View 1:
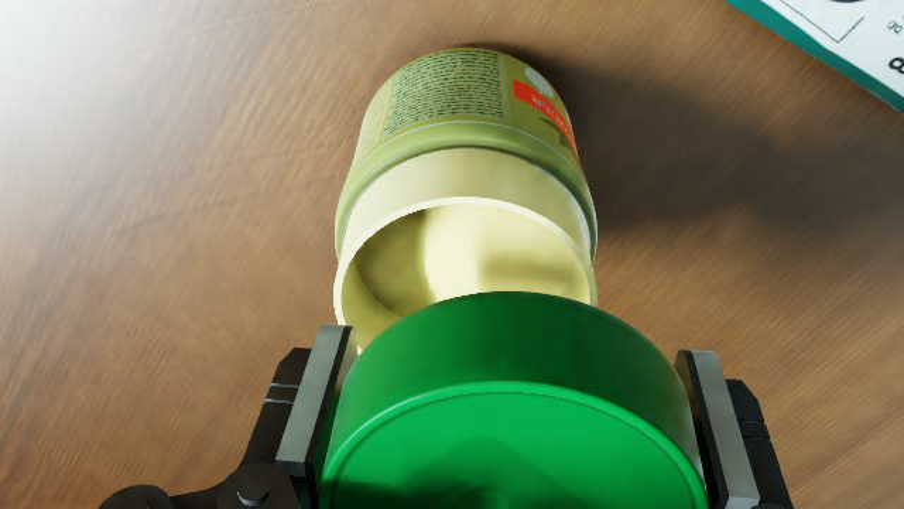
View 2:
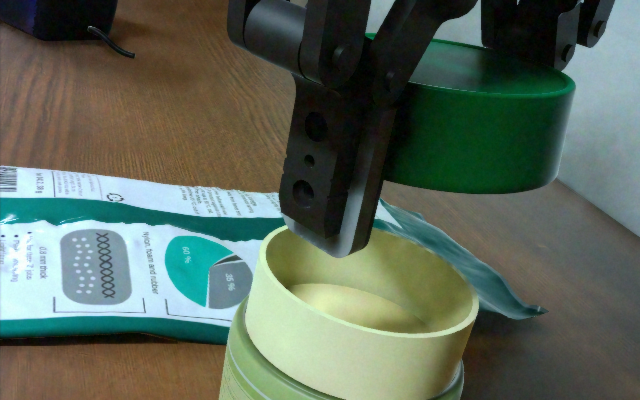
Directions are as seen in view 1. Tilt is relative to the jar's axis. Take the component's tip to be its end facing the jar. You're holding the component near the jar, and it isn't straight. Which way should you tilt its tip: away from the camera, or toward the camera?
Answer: toward
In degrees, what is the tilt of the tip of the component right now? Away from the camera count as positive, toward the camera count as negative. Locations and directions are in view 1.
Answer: +5°
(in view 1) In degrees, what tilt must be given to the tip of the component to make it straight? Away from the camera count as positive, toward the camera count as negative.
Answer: -5°
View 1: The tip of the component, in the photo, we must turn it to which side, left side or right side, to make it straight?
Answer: left
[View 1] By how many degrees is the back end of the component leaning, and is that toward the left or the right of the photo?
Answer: 3°, toward the left.
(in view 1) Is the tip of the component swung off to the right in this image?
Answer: Yes.
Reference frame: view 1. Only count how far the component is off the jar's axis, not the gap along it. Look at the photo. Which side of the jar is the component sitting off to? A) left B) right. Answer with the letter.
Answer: B
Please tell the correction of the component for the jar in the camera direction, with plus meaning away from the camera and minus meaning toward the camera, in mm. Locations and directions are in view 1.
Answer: -0.9 mm
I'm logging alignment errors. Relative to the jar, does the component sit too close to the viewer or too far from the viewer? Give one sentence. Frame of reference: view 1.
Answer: It sits too far from the viewer.
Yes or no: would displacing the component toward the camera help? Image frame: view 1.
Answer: Yes
